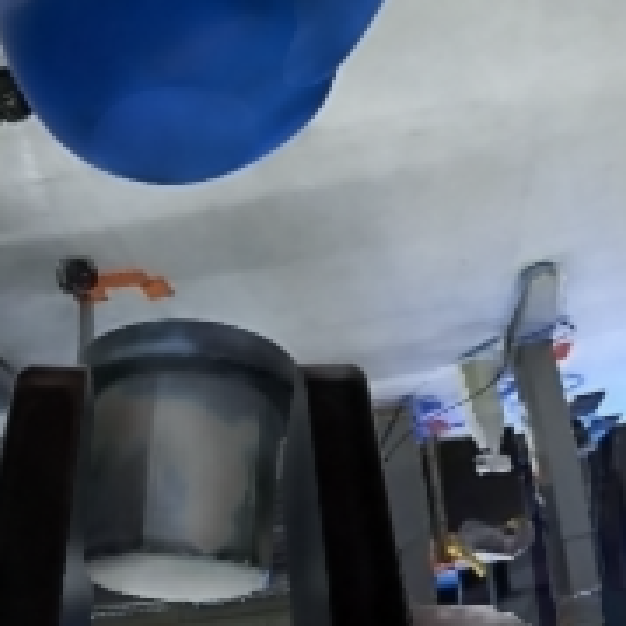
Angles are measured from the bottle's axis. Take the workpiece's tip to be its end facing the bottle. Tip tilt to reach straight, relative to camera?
10° toward the camera.

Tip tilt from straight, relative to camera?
10° away from the camera.

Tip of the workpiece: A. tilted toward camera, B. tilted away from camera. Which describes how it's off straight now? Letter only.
B

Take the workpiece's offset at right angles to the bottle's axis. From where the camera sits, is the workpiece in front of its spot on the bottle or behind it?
in front

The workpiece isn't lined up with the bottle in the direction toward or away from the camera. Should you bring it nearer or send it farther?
Farther

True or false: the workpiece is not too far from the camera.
True

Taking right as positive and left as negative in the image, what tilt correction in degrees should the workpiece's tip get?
-5°

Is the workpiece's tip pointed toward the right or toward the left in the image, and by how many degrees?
Toward the right, 5°

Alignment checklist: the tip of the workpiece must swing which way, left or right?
left
